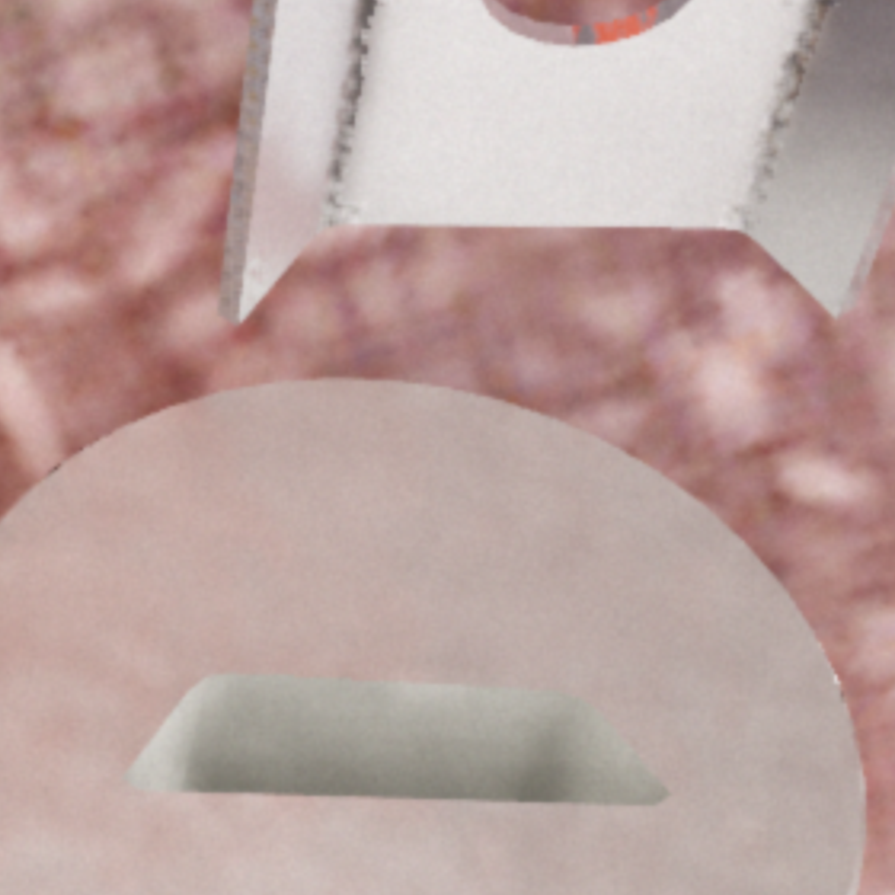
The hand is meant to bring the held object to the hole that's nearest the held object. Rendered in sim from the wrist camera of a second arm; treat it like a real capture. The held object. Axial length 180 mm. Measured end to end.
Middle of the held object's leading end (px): (530, 261)
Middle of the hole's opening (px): (392, 737)
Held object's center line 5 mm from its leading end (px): (552, 169)
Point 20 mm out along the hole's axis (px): (486, 429)
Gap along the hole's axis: 29.4 mm
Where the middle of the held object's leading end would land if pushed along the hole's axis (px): (384, 742)

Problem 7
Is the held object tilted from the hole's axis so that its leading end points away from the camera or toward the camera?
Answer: Away

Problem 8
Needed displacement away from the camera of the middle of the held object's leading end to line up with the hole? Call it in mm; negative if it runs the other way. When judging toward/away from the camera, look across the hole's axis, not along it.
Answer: +0.4

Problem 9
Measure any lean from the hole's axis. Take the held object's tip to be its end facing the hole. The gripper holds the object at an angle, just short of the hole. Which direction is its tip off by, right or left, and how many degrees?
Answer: Right, 2 degrees

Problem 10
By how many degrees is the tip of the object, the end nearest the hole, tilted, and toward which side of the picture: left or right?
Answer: 2° to the right
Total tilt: 6°
